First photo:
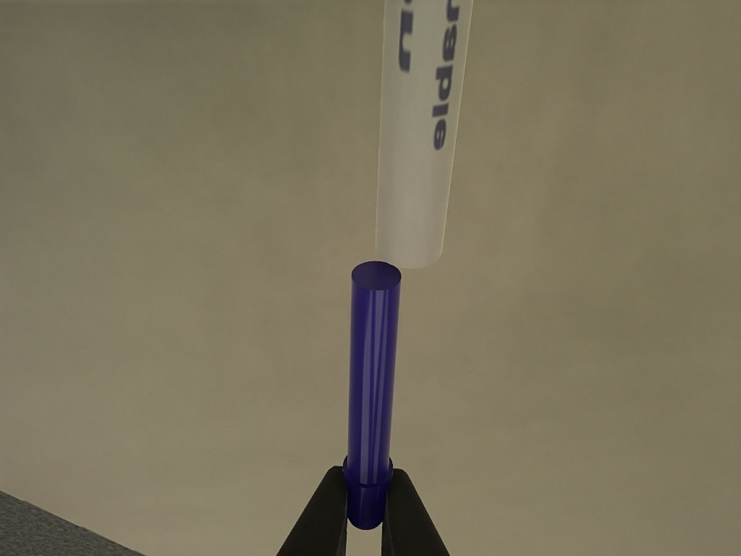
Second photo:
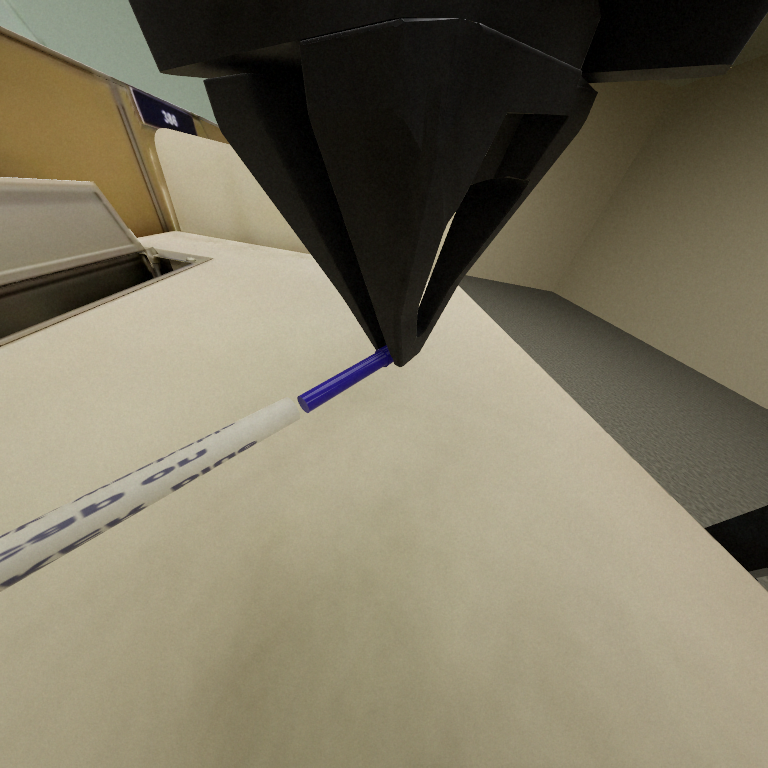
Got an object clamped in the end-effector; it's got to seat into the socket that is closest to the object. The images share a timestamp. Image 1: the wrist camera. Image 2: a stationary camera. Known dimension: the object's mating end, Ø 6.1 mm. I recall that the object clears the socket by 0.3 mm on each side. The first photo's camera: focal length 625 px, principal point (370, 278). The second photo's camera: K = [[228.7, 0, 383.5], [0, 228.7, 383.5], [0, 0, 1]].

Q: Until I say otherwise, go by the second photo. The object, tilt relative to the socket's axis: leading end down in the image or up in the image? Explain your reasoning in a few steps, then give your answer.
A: Leading end at (303, 404)
30 mm back along its center line: (370, 364)
If it were straight, that would be at (369, 368)
The difference has a component of 3.1 px up in the image
At about 2.6 px/mm, that's 3.1 / 2.6 = 1.2 mm
Its back end leans asin(1.2 / 30) = 2° that way, so its leading end points down in the image
=> Down
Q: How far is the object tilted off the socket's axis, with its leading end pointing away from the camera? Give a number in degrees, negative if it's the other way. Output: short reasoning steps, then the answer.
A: Leading end at (303, 404)
30 mm back along its center line: (370, 364)
If it were straight, that would be at (369, 368)
The difference has a component of 2.6 px towards the camera
At about 1.68 px/mm, that's 2.6 / 1.68 = 1.5 mm
Its back end leans asin(1.5 / 30) = 3° that way, so its leading end points away from the camera
=> 3
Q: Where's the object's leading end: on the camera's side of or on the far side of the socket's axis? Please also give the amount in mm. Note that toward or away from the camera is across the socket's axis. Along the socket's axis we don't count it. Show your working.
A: The second photo: leading end at (303, 404), socket at (292, 408)
The first photo: leading end at (376, 275), socket at (408, 247)
Let g be the gap along the axis, d the offset away from the second photo's camera, and s the offset downward in the second photo
s ≈ 0.5 mm
In the second photo it looks 3.2 mm out along the axis: 0.94 g - 0.33 d = 3.2
In the first photo it looks -3.6 mm across the axis (right is positive): 0.6 d - 0.8 s = -3.6
Solving: g = 1.5 mm, d = -5.3 mm
=> Camera's side, 5.3 mm
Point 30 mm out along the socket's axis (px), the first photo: (396, 403)
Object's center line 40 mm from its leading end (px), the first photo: (367, 480)
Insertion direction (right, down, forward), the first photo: [0.03, -0.76, -0.64]
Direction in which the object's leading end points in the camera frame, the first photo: [0.03, -0.80, -0.59]
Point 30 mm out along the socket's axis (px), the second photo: (359, 373)
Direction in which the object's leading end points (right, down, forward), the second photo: [-0.65, 0.45, -0.62]
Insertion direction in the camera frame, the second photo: [-0.63, 0.41, -0.66]
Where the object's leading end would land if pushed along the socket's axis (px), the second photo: (298, 407)
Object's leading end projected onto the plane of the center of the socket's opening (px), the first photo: (376, 265)
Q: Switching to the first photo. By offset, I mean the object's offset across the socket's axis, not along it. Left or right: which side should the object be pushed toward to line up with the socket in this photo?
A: right
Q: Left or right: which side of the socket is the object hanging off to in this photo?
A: left
